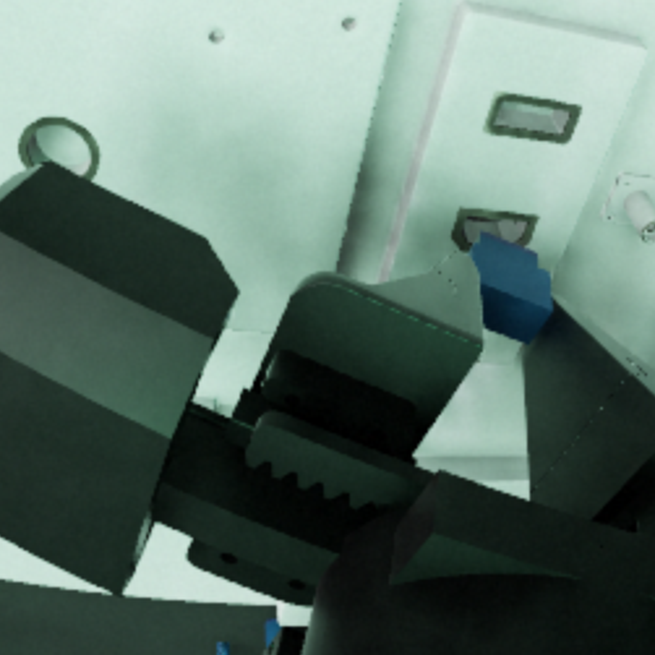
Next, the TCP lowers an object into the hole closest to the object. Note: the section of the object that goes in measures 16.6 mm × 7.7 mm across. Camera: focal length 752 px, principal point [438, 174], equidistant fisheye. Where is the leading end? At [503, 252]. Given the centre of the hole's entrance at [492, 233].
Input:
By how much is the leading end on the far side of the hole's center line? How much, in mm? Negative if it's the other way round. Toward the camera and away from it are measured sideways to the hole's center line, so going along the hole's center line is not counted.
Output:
-2.8

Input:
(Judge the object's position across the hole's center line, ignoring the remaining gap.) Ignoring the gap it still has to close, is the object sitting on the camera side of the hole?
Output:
Yes

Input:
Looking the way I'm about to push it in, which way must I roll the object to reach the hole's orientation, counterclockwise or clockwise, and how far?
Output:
Counterclockwise, 6.0°.

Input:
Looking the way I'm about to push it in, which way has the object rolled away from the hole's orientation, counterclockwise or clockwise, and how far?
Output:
Clockwise, 6.0°.

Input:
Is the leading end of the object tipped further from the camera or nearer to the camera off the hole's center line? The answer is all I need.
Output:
Further

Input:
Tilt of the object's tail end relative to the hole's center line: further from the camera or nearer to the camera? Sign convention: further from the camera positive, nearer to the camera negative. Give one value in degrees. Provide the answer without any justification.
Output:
-12.9

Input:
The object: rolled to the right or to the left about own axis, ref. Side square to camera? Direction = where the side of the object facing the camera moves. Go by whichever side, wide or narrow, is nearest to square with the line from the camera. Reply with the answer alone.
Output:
Right

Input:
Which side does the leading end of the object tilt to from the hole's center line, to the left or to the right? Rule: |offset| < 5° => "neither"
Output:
Right

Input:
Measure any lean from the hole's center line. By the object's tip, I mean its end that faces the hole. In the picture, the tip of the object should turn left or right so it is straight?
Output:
left

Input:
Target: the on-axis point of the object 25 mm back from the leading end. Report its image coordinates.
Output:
[501, 309]

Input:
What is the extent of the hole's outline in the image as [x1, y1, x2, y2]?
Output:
[461, 216, 526, 247]

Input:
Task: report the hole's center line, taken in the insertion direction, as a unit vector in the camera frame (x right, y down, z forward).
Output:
[-0.16, -0.57, 0.81]

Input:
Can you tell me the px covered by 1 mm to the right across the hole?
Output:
3.6

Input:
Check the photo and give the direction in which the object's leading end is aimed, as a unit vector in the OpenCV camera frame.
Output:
[0.09, -0.44, 0.89]

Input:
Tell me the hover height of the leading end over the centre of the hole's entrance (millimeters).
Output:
12.1 mm

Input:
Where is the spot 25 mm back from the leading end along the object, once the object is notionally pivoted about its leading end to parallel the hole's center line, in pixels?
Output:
[527, 320]

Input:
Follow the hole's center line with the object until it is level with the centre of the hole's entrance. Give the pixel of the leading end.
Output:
[493, 224]

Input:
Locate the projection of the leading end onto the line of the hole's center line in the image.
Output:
[502, 261]
